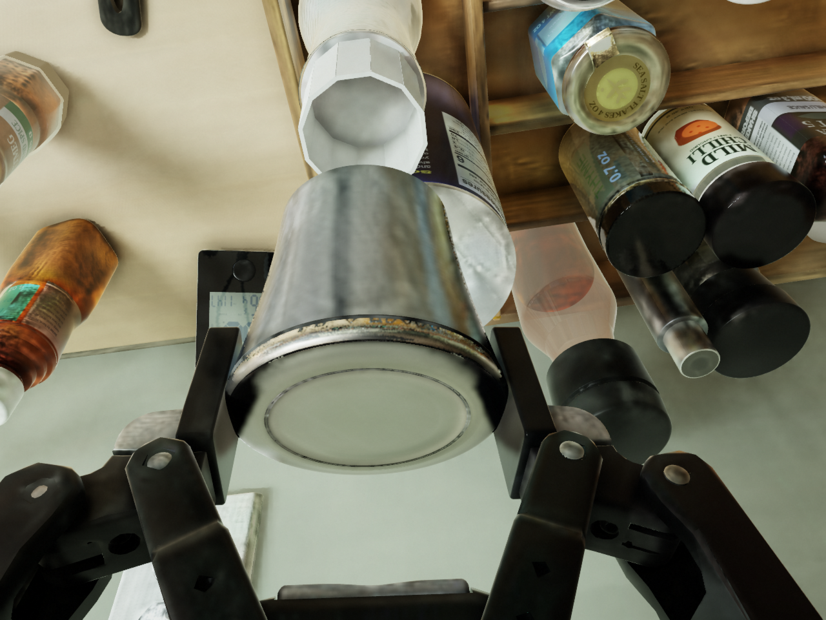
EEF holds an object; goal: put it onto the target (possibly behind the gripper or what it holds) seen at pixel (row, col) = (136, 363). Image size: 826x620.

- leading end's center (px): (365,229)
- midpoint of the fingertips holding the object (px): (366,343)
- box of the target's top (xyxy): [298, 71, 427, 194]
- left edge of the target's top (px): (298,136)
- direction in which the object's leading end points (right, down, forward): [-0.06, -0.79, 0.61]
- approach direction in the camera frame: [-0.07, -0.62, 0.78]
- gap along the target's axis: 3.9 cm
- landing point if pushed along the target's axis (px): (364,168)
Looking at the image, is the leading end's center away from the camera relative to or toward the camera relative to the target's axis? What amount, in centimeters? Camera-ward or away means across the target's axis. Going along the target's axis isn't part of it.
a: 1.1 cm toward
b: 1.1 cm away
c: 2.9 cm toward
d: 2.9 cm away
b
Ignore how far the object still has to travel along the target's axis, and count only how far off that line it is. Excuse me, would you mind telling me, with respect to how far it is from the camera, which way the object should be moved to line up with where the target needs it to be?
Nearer the camera
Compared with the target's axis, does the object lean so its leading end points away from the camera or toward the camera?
toward
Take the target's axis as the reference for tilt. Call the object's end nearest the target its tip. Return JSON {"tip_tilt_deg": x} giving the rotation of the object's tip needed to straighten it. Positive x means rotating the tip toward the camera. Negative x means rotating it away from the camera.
{"tip_tilt_deg": -14}
